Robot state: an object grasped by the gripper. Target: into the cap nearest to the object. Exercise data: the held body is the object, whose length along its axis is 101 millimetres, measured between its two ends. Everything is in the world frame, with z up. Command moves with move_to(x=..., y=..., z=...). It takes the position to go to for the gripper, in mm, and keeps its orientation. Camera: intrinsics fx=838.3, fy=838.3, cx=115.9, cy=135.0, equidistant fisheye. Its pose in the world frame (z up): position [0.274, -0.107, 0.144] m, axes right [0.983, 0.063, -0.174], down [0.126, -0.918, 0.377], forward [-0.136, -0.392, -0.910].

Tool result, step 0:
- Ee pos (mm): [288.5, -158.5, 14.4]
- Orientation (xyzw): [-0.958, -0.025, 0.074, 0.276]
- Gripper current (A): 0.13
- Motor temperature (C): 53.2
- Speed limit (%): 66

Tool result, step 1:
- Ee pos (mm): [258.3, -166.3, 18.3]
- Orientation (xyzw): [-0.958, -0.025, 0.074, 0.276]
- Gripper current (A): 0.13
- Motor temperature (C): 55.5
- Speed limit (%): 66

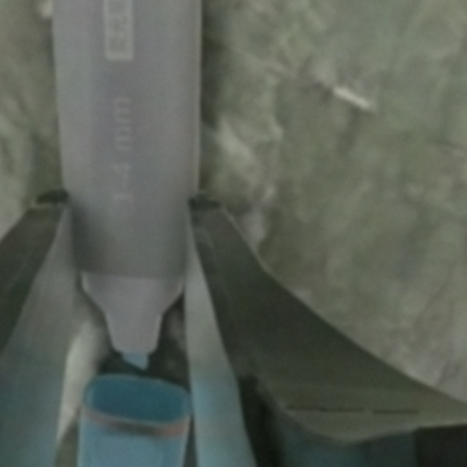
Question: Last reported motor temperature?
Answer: 55.5 C
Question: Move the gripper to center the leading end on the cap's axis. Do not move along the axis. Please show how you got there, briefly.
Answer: Now at [258.3, -166.3, 18.3]
Move by [0.1, 0.0, -2.4]
x: 258.3 + 0.1 = 258.4
y: -166.3 + 0.0 = -166.3
z: 18.3 - 2.4 = 15.9
=> move_to(x=258.4, y=-166.3, z=15.9)
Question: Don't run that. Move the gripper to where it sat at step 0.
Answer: move_to(x=288.5, y=-158.5, z=14.4)
